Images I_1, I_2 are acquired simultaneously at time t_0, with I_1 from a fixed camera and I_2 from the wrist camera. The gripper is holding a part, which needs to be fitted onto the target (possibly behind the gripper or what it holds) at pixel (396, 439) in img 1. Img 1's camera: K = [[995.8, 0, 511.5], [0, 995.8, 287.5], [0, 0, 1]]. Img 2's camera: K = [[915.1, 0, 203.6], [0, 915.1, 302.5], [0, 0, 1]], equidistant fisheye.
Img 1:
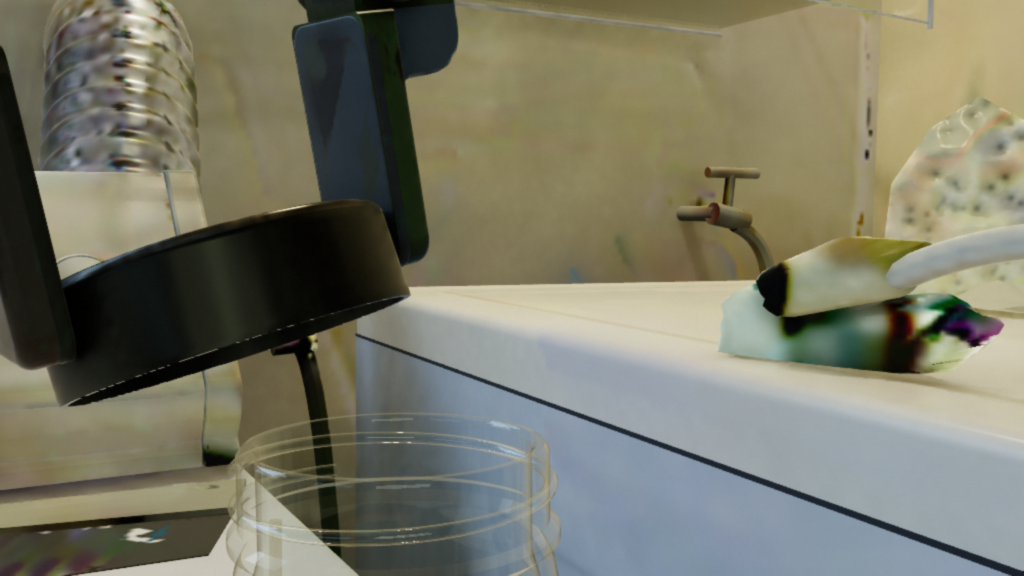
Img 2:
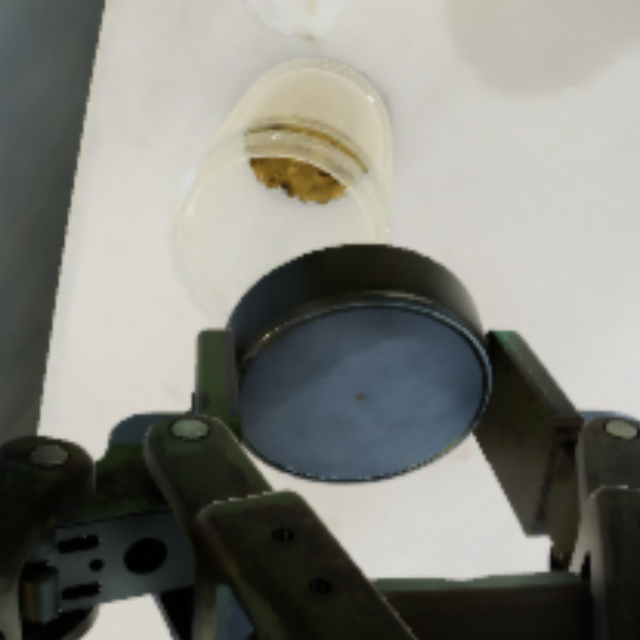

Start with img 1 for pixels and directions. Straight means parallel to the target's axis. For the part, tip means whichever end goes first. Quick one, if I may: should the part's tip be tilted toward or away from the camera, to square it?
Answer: Away
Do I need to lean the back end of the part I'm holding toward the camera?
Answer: Yes.
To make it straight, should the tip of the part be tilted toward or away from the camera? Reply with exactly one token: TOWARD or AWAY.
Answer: AWAY
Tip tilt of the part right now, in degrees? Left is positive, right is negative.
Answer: -18°
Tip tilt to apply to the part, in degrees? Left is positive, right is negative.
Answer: +18°
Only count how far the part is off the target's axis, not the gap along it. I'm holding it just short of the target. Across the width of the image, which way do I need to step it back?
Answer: To the right.
